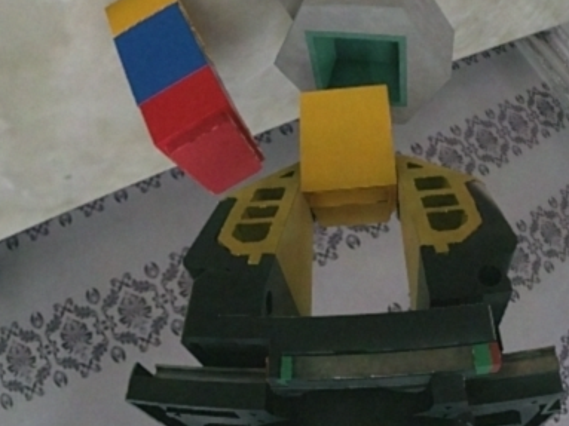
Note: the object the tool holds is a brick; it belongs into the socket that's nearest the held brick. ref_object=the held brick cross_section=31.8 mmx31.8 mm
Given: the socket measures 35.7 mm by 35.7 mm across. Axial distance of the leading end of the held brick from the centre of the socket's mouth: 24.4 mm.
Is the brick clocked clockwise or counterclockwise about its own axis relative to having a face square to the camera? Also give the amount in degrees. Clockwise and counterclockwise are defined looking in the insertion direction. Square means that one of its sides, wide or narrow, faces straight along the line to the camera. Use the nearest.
3 degrees counterclockwise
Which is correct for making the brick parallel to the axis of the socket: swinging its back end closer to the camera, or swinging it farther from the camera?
Closer
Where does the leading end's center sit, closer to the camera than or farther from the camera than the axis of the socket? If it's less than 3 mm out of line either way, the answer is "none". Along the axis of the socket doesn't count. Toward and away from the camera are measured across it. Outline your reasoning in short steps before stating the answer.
Leading end at (346, 109), socket at (358, 70)
Gap along the axis ≈ 24.4 mm
Pushed straight in, it lands at (358, 67)
Its miss has a component of 3.0 px closer to the camera
Scale that way ≈ 1.64 px/mm
Offset = 3.0 / 1.64 = 1.8 mm
Answer: none
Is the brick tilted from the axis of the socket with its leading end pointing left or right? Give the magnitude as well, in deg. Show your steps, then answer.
Leading end at (346, 109)
30 mm back along its center line: (351, 181)
If it were straight, that would be at (328, 172)
The difference has a component of 24.2 px right
At about 2.78 px/mm, that's 24.2 / 2.78 = 8.7 mm
Its back end leans asin(8.7 / 30) = 17° that way, so its leading end points left
Answer: 17 degrees left
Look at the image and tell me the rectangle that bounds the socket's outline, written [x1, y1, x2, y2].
[312, 36, 400, 102]
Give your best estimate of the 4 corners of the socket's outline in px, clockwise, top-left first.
(312, 36), (398, 41), (400, 102), (324, 95)
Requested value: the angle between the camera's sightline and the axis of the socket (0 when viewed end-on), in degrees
45
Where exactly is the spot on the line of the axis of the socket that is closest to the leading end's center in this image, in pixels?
(346, 112)
